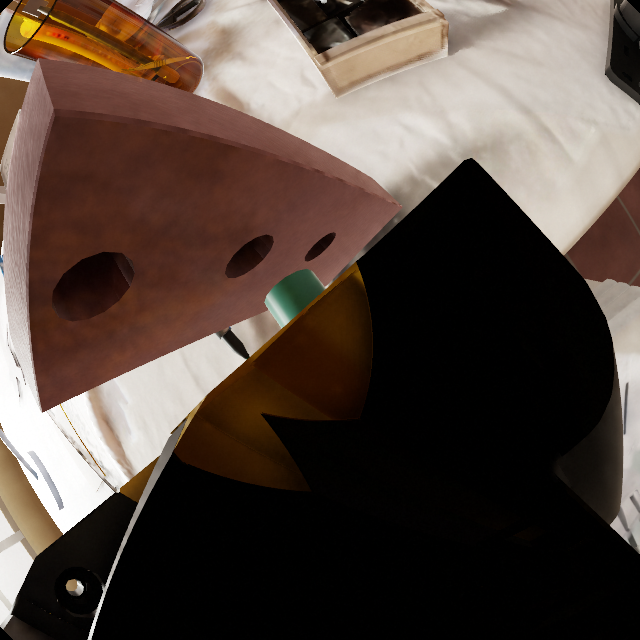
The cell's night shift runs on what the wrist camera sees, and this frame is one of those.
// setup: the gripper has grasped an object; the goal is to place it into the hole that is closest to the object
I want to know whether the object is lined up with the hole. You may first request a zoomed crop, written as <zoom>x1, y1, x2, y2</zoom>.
<zoom>200, 200, 330, 330</zoom>
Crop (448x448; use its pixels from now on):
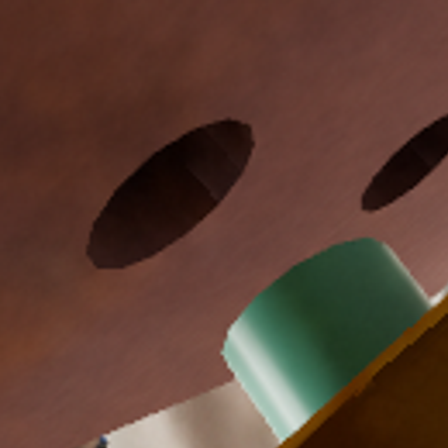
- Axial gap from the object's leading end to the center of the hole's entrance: 14.9 mm
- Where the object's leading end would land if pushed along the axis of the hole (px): (187, 168)
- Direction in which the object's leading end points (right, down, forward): [-0.57, -0.78, 0.26]
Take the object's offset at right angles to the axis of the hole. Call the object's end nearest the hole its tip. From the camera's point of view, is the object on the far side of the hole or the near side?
The near side
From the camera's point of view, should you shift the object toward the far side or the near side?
The far side
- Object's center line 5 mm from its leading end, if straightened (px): (348, 352)
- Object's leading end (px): (305, 303)
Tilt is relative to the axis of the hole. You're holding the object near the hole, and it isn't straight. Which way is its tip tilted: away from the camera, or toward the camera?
away
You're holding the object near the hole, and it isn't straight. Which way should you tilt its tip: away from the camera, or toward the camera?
toward
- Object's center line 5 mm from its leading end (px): (341, 353)
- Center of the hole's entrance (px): (172, 196)
